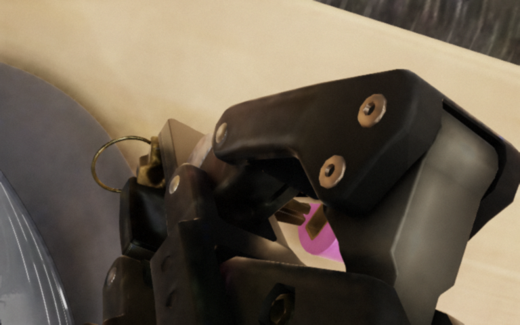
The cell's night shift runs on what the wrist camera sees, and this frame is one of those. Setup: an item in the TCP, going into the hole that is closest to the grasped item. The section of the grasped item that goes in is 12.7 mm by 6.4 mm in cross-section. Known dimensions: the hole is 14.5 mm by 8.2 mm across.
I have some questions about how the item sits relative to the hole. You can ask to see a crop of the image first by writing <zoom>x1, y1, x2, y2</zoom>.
<zoom>270, 160, 370, 260</zoom>
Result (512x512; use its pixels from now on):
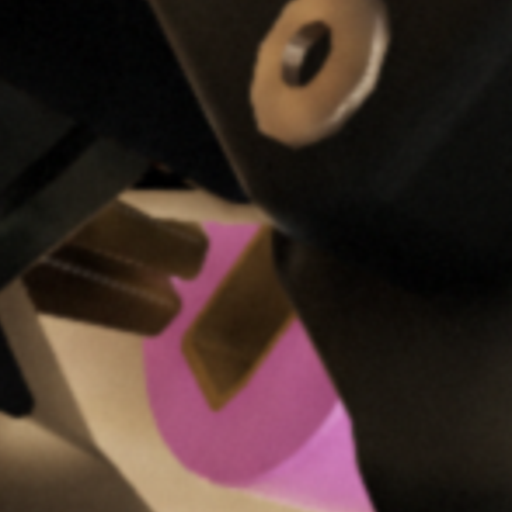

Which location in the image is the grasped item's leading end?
(182, 274)

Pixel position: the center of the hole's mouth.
(256, 300)

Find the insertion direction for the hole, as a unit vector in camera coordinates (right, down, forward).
[0.83, 0.30, 0.47]

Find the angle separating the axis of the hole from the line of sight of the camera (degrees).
54

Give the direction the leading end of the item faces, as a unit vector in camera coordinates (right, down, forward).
[0.83, 0.31, 0.46]

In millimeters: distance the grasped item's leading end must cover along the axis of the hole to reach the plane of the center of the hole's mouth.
9 mm

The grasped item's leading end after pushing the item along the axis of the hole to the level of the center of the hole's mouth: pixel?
(275, 304)

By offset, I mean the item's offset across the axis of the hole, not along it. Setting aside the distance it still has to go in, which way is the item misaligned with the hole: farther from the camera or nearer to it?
Nearer

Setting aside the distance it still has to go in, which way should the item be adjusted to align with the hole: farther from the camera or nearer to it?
Farther

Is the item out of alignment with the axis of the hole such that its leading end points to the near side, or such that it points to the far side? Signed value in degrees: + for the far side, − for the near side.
-1
